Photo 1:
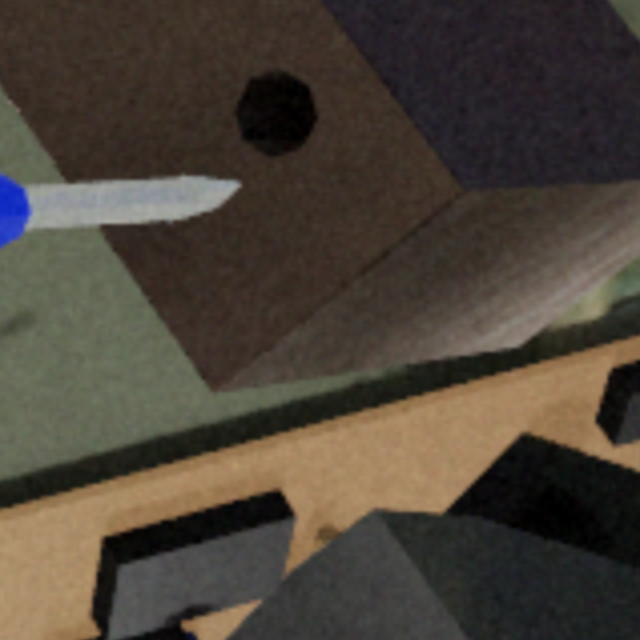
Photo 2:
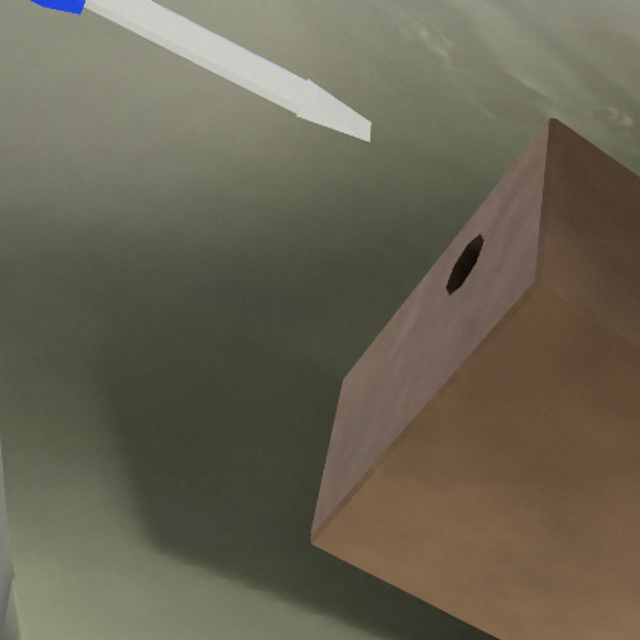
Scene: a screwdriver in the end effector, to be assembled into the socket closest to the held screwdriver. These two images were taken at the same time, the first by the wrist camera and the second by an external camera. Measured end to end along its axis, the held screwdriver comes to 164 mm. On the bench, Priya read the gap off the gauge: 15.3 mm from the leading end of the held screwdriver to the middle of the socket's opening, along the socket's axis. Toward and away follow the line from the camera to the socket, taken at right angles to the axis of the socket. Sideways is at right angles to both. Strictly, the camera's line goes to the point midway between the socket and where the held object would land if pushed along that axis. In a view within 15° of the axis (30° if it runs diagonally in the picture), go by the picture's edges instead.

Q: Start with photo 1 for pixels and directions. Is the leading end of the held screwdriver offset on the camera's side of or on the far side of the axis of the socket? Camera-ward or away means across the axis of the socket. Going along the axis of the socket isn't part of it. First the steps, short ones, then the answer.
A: Photo 1: leading end at (230, 195), socket at (275, 113)
Photo 2: leading end at (370, 132), socket at (464, 264)
Let g be the gap along the axis, d the offset away from photo 1's camera, and s the offset downward in photo 1
s ≈ 6.0 mm
In photo 1 it looks 3.3 mm out along the axis: 0.43 g + 0.9 d - 0.02 s = 3.3
In photo 2 it looks 13.6 mm out along the axis: 0.96 g - 0.1 d - 0.25 s = 13.6
Solving: g = 15.4 mm, d = -3.5 mm
Answer: camera's side

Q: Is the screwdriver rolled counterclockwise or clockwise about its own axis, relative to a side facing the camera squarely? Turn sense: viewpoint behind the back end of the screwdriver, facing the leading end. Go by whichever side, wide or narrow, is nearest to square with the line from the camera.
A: counterclockwise

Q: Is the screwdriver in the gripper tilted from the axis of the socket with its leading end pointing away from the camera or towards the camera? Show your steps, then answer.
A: If it were straight, the screwdriver would be seen about 26° from end-on
It's seen about 33° from end-on
Its back end leans 33 - 26 = 7° away from the camera, so its leading end points towards the camera
Answer: towards

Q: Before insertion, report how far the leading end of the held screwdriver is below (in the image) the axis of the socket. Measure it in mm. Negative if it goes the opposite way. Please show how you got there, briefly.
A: Leading end at (230, 195), socket at (275, 113)
Gap along the axis ≈ 15.3 mm
Pushed straight in, it lands at (322, 190)
Its miss has a component of 78.4 px down in the image
Scale that way ≈ 13.05 px/mm
Offset = 78.4 / 13.05 = 6.0 mm
Answer: +6.0
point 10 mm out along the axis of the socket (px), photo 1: (215, 114)
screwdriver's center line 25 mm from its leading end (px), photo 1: (22, 208)
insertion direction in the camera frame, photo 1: [0.63, 0.01, 0.78]
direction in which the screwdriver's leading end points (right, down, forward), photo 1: [0.71, -0.01, 0.70]
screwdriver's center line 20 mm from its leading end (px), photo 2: (166, 28)
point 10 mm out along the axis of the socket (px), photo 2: (381, 212)
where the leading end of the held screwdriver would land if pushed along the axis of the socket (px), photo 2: (504, 219)
